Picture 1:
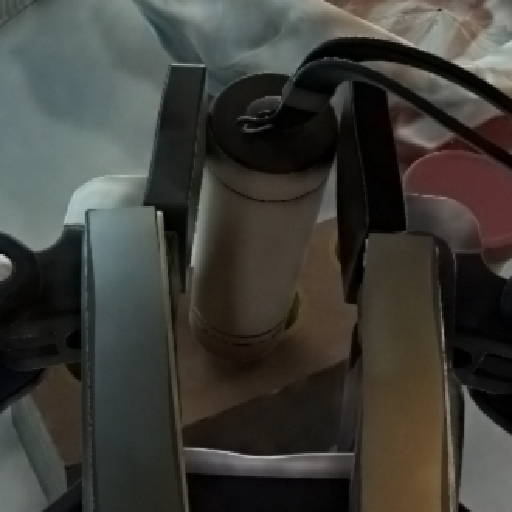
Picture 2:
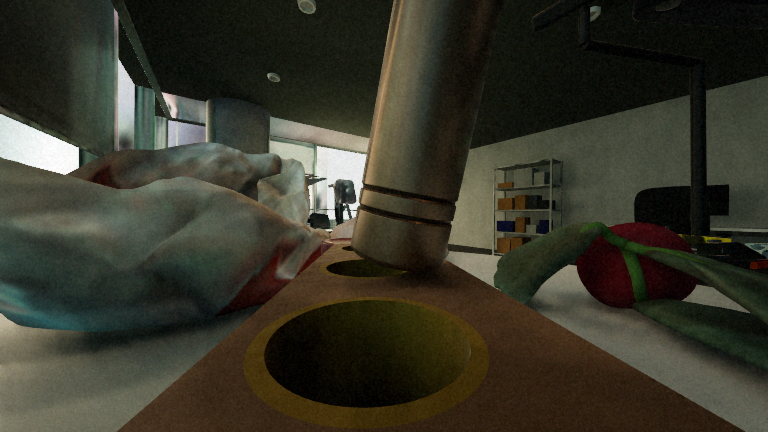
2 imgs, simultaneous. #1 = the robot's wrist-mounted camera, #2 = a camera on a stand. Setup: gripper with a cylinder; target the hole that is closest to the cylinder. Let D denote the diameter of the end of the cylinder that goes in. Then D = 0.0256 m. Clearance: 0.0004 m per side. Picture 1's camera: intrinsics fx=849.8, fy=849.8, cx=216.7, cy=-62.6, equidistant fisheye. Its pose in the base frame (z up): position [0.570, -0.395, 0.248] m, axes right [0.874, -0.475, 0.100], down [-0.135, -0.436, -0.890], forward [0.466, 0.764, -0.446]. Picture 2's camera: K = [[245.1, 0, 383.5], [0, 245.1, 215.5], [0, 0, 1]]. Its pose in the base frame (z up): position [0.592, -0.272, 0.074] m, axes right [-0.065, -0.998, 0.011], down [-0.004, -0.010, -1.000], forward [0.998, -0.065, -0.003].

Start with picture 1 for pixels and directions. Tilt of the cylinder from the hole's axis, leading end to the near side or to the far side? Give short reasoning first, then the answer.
Leading end at [237, 320]
50 mm back along its center line: [255, 225]
If it were straight, that would be at [262, 189]
The difference has a component of 32.5 px to the near side
At about 3.04 px/mm, that's 32.5 / 3.04 = 10.7 mm
Its back end leans asin(10.7 / 50) = 12° that way, so its leading end points to the far side
Final answer: far side
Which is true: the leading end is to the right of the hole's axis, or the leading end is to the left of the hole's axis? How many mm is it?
left, 3.6 mm
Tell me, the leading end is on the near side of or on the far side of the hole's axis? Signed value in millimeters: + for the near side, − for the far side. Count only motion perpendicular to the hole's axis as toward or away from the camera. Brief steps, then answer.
Picture 1: leading end at [237, 320], hole at [254, 301]
Picture 2: leading end at [396, 254], hole at [368, 266]
Let g be the gap along the axis, d the offset away from picture 1's camera, and s the offset to the right in picture 1
s ≈ -3.6 mm
In picture 1 it looks -6.1 mm out along the axis: 0.64 g + 0.77 d + 0.01 s = -6.1
In picture 2 it looks 3.1 mm out along the axis: 0.98 g + 0.13 d + 0.16 s = 3.1
Solving: g = 5.4 mm, d = -12.4 mm
Final answer: 12.4
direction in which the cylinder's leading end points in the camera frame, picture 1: [-0.06, 0.78, 0.63]
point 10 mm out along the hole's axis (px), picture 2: [369, 235]
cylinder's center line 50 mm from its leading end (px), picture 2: [434, 64]
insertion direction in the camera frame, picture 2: [-0.01, 1.00, 0.00]
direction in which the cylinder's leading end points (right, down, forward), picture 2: [-0.19, 0.97, 0.12]
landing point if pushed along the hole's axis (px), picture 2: [395, 274]
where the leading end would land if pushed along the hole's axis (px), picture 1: [234, 332]
